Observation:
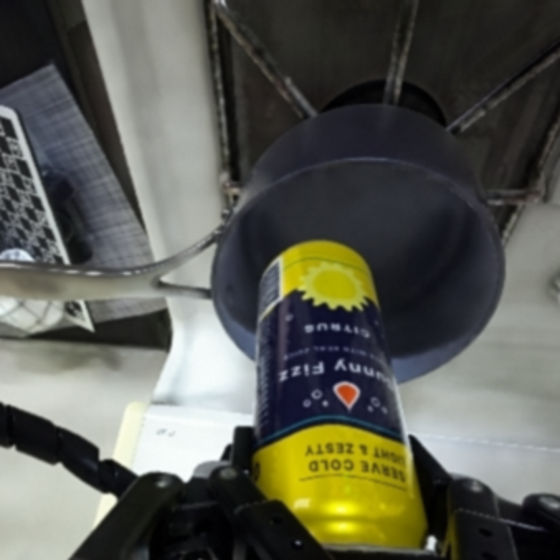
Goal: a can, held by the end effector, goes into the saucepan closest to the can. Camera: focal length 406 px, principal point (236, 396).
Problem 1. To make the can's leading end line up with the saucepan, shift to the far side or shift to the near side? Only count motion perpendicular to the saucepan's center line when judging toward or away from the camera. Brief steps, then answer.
Leading end at (313, 281), saucepan at (343, 304)
Gap along the axis ≈ 20.6 mm
Pushed straight in, it lands at (316, 258)
Its miss has a component of 45.2 px to the near side
Scale that way ≈ 1.44 px/mm
Offset = 45.2 / 1.44 = 31.4 mm
=> far side
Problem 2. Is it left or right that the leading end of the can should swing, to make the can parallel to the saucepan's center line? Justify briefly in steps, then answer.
Leading end at (313, 281)
50 mm back along its center line: (319, 351)
If it were straight, that would be at (304, 350)
The difference has a component of 15.1 px right
At about 2.25 px/mm, that's 15.1 / 2.25 = 6.7 mm
Its back end leans asin(6.7 / 50) = 8° that way, so its leading end points left
=> right
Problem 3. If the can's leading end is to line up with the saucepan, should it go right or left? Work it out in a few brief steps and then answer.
Leading end at (313, 281), saucepan at (343, 304)
Gap along the axis ≈ 20.6 mm
Pushed straight in, it lands at (316, 258)
Its miss has a component of 30.9 px left
Scale that way ≈ 1.76 px/mm
Offset = 30.9 / 1.76 = 17.6 mm
=> right
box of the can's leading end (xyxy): [266, 239, 362, 317]
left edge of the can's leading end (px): (266, 283)
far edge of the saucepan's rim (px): (332, 387)
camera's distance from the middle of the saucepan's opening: 26.0 cm
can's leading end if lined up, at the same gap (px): (341, 328)
